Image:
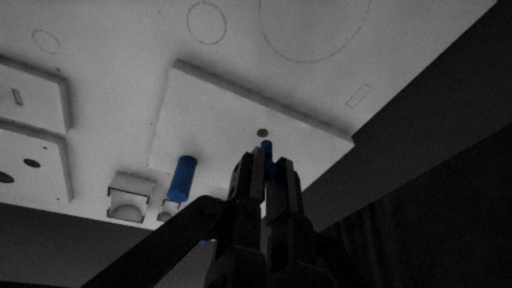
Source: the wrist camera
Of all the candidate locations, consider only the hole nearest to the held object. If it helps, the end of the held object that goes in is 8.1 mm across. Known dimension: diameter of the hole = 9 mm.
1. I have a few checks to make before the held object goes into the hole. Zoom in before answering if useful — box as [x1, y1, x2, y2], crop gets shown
[200, 80, 300, 180]
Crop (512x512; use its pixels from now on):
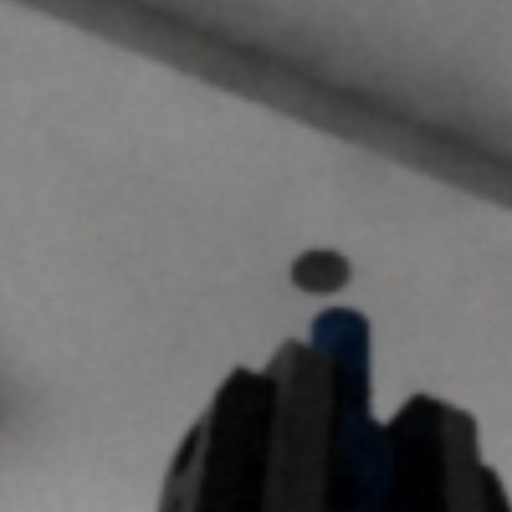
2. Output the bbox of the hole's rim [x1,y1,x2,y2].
[291, 250, 350, 294]
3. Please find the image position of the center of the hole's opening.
(321, 272)
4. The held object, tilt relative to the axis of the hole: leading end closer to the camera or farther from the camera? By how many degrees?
Can't tell exactly from this view: somewhere between 11 degrees closer and 24 degrees farther. A closer look or another angle would help.
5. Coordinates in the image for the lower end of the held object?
(340, 326)
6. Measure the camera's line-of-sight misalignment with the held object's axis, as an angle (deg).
44
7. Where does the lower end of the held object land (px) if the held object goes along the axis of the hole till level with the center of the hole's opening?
(335, 240)
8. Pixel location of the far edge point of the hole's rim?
(322, 294)
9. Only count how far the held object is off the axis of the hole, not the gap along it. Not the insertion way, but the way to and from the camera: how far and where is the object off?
6.2 mm too close to the camera
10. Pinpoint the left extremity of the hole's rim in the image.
(291, 274)
